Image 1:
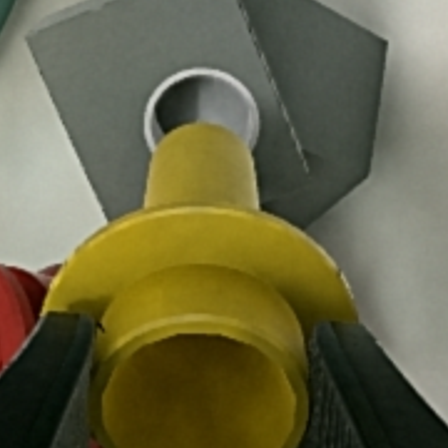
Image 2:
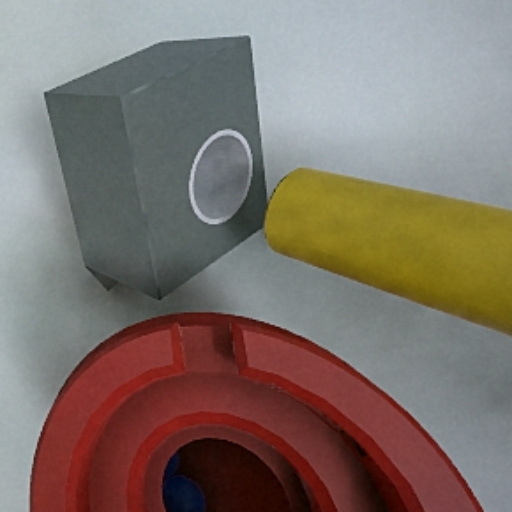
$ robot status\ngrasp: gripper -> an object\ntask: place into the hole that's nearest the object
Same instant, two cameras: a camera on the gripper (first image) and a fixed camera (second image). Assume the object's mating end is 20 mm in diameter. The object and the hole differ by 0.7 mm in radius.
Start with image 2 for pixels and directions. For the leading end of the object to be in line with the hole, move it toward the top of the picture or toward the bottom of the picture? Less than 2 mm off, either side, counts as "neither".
up
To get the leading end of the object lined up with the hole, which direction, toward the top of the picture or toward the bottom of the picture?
up
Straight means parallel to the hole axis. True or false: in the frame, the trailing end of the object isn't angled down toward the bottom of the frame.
False
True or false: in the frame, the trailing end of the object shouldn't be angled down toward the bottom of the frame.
True
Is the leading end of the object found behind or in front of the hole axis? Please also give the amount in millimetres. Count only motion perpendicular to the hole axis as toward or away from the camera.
behind, 1 mm
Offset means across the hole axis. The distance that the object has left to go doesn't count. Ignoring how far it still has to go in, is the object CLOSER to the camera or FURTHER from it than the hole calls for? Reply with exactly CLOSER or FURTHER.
FURTHER
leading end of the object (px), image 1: x=202, y=170
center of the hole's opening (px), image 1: x=201, y=124
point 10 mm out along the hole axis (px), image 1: x=201, y=138
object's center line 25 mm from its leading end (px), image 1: x=201, y=225
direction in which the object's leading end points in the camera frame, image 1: [0.00, -0.19, 0.98]
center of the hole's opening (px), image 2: x=222, y=177
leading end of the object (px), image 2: x=290, y=210
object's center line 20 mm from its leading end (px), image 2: x=398, y=240
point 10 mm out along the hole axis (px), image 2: x=261, y=184
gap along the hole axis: 17 mm
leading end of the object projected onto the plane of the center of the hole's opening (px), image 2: x=220, y=194
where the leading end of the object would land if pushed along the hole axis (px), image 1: x=202, y=144
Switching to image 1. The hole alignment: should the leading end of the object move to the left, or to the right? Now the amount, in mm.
0 mm
